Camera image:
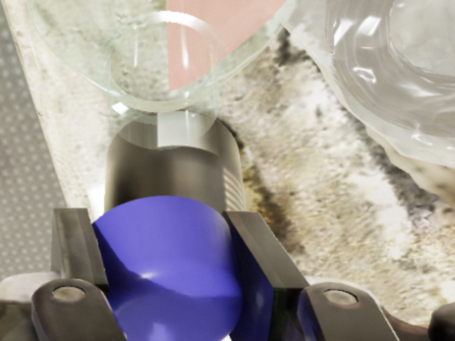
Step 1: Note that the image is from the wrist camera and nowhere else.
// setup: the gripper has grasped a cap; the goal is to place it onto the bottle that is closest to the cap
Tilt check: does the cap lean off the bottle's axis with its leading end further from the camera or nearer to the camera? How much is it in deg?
3° nearer

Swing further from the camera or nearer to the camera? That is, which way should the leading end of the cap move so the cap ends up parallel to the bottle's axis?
further

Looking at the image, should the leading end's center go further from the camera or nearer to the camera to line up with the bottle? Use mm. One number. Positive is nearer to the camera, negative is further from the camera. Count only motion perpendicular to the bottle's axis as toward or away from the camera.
11

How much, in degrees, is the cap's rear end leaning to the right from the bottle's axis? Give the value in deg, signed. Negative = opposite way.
6

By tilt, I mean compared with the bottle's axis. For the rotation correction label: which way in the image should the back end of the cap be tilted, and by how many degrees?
Left, 6°

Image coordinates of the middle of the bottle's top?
[162, 107]

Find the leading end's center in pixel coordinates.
[154, 246]

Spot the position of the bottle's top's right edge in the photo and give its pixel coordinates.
[220, 104]

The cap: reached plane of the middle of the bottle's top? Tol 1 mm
no

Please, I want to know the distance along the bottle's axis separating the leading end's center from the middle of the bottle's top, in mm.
34

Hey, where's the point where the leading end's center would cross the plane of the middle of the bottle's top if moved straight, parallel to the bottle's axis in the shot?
[153, 144]

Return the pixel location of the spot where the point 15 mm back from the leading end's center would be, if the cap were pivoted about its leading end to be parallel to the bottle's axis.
[155, 302]
